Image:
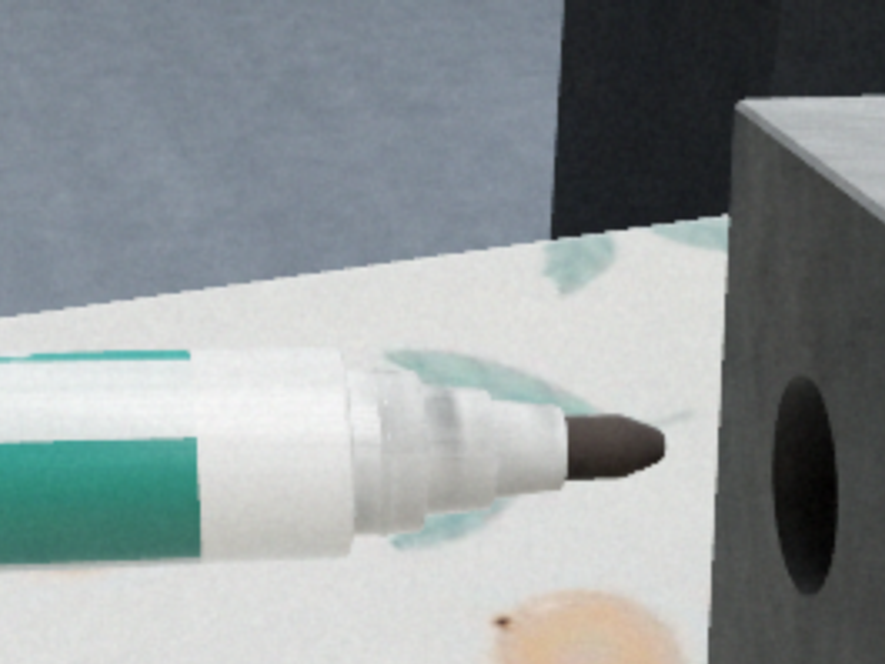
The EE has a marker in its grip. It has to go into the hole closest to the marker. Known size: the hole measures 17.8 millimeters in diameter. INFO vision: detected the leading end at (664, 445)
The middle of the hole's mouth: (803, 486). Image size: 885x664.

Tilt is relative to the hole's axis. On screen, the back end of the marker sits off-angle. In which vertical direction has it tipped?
Up

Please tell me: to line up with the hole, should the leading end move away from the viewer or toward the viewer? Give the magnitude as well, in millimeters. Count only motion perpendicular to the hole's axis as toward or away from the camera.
toward, 0.6 mm
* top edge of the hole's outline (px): (799, 373)
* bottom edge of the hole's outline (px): (807, 597)
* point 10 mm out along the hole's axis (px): (683, 493)
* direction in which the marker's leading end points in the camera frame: [0.98, -0.06, 0.19]
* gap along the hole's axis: 11.2 mm
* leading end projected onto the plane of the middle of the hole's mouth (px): (799, 437)
